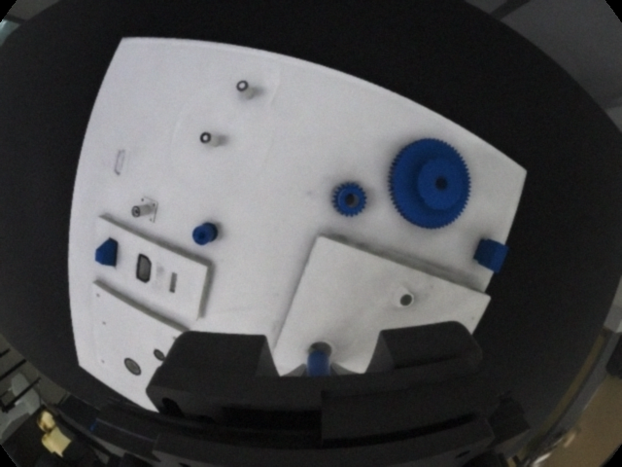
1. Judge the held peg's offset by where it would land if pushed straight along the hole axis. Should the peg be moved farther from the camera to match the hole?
No
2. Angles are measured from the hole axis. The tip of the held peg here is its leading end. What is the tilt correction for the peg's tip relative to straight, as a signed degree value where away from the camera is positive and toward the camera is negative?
-13.8°
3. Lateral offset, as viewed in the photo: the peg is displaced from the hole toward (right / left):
Left
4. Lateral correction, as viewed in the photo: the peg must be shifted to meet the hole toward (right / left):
Right
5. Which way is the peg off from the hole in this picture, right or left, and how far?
Left, 1.6 mm
